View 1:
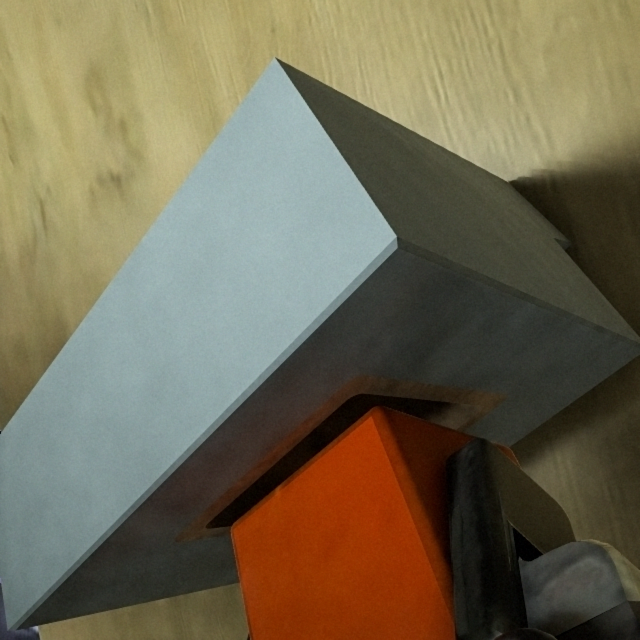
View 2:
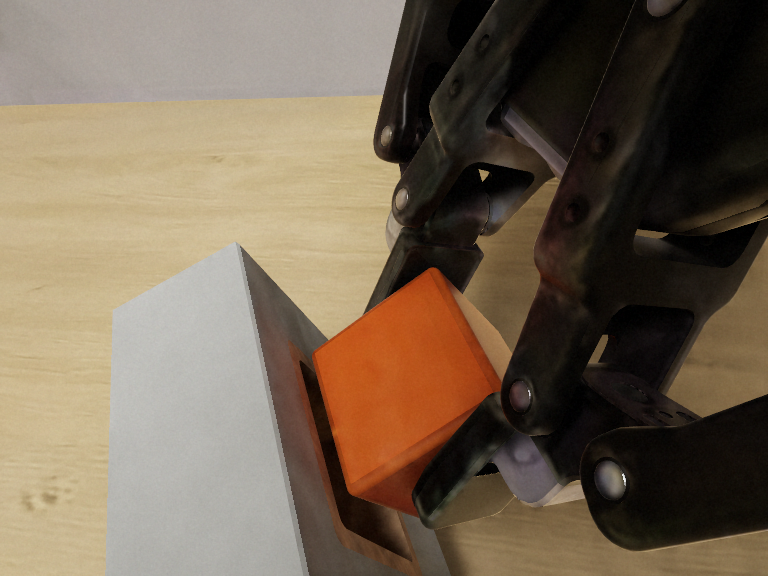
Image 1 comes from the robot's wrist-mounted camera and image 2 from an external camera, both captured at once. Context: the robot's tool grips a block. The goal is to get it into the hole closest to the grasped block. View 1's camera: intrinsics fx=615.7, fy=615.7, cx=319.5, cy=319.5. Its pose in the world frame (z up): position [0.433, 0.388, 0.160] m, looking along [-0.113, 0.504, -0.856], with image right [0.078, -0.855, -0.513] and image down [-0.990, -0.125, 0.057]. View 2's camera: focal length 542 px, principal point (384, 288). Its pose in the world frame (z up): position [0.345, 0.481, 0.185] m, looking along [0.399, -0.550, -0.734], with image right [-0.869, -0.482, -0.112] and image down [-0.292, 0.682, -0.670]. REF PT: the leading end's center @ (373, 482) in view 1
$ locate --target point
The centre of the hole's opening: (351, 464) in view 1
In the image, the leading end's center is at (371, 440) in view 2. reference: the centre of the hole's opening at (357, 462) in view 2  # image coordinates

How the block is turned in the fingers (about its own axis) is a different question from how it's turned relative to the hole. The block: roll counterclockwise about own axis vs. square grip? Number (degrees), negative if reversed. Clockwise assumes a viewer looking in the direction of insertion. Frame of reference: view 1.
1
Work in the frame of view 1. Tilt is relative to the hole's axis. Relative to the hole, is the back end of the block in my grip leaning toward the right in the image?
No
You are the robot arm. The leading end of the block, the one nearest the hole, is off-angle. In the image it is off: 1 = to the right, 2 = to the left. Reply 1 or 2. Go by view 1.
1
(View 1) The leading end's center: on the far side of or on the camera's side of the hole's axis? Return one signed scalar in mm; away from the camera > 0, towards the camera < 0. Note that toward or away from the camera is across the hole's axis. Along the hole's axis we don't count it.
-2
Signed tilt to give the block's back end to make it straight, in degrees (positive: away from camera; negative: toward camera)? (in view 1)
+9°
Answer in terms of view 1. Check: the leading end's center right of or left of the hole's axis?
Right
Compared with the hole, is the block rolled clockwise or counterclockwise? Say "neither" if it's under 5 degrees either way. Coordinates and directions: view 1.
neither
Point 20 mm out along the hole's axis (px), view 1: (400, 564)
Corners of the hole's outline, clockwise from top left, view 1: (200, 529), (354, 392), (486, 406), (349, 511)
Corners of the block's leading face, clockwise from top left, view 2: (306, 351), (389, 401), (435, 527), (345, 498)
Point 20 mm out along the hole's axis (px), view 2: (427, 426)
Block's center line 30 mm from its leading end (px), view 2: (470, 377)
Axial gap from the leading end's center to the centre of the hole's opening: 6 mm
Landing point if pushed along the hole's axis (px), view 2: (352, 450)
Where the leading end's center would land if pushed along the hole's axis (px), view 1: (360, 455)
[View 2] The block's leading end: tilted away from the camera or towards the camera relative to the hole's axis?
Away
